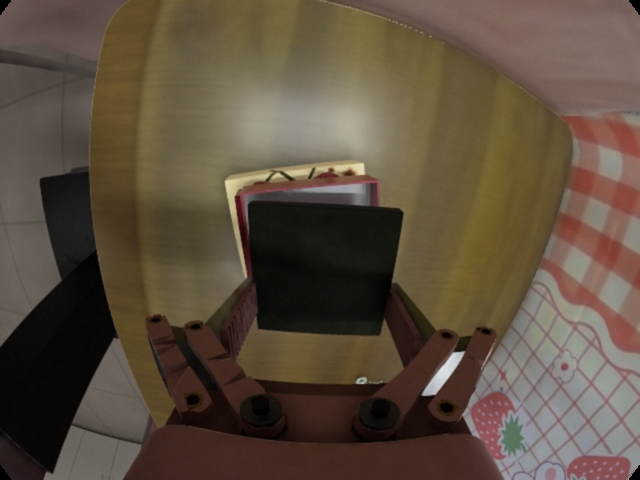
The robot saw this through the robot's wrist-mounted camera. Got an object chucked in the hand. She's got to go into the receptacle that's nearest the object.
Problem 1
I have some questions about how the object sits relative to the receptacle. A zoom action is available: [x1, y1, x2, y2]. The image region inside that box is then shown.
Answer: [160, 160, 450, 450]
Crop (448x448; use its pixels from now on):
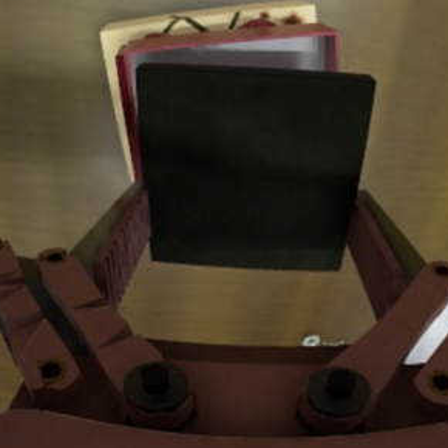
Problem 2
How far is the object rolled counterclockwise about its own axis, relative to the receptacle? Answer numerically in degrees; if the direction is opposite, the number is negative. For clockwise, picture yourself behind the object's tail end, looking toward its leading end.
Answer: -6
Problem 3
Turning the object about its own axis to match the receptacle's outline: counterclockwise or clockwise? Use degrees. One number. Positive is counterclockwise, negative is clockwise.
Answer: 6
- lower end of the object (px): (250, 173)
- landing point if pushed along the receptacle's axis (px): (242, 151)
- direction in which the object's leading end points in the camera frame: [0.04, -0.39, 0.92]
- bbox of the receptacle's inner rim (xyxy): [126, 34, 336, 237]
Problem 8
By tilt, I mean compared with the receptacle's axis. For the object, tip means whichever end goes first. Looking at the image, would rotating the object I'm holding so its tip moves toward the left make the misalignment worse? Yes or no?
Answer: No
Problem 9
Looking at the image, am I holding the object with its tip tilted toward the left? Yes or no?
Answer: No
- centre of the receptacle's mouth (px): (241, 143)
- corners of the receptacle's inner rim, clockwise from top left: (126, 53), (336, 34), (330, 212), (159, 237)
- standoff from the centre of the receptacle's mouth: 18.5 mm
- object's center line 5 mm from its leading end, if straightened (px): (253, 180)
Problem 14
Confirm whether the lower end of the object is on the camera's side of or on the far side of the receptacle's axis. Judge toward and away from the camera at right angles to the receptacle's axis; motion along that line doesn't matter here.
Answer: far side
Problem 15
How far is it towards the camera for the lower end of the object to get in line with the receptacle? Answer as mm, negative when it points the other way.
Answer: 3.5
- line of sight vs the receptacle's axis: 27°
